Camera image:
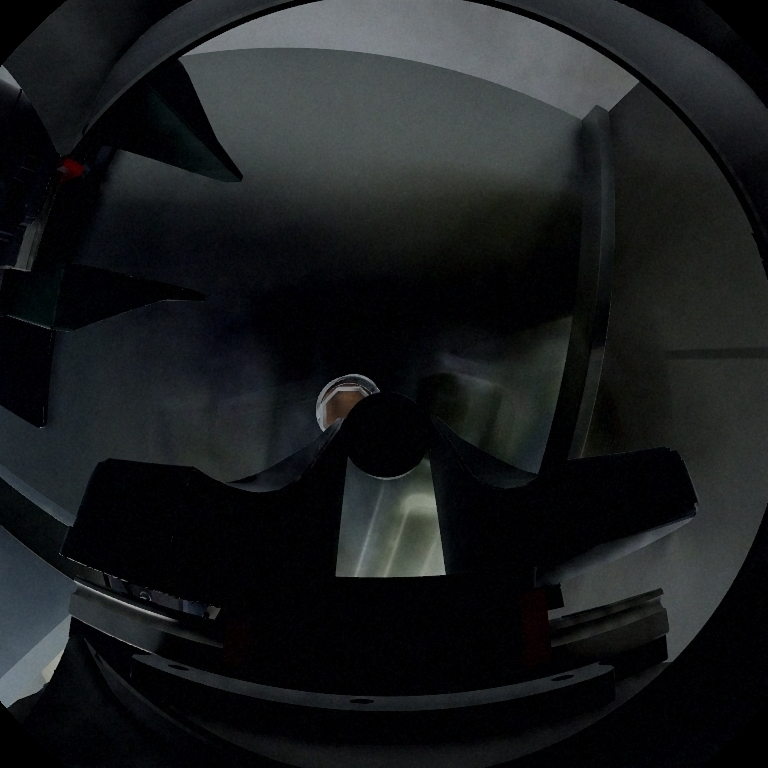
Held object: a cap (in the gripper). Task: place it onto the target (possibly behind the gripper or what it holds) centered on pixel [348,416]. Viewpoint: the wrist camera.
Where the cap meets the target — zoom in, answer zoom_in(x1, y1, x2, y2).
zoom_in(290, 340, 520, 570)
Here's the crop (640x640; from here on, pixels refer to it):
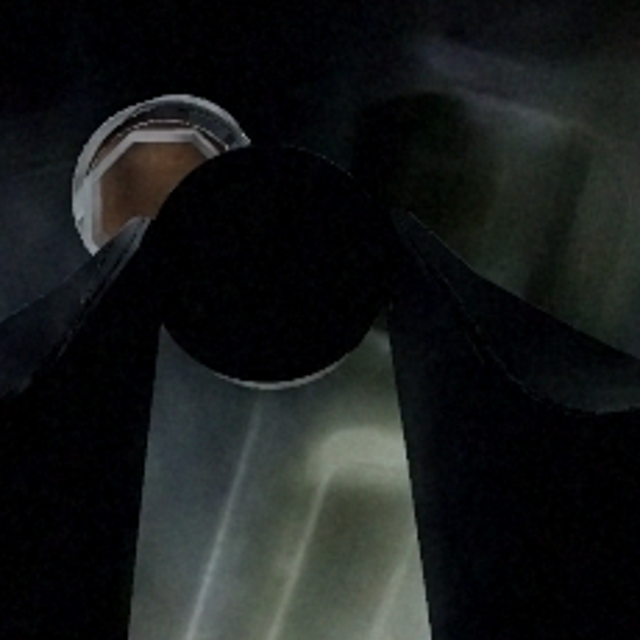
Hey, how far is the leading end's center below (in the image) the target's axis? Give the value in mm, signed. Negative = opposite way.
8.5
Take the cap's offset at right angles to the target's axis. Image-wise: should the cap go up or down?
Up
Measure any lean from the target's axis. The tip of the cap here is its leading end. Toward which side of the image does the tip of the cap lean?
Right
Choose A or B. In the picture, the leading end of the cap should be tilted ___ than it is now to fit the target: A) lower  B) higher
B
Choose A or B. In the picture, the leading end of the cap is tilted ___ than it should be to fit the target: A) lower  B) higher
A
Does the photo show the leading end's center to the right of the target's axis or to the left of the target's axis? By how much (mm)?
right, 18.6 mm
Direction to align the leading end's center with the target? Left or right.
left
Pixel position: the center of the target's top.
(162, 212)
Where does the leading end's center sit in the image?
(270, 278)
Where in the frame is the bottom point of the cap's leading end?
(269, 388)
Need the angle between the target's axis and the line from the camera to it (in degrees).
8 degrees
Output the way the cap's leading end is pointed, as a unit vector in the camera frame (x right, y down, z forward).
[0.04, 0.31, 0.95]
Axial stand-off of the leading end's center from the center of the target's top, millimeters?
Hard to tell from nearly end-on: probably 5 to 24 mm. A side view would help.
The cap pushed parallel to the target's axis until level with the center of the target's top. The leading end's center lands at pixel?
(263, 257)
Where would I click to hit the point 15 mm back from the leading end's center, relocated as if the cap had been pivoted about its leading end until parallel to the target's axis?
(277, 298)
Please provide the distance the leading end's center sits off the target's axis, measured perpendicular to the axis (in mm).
20.4 mm
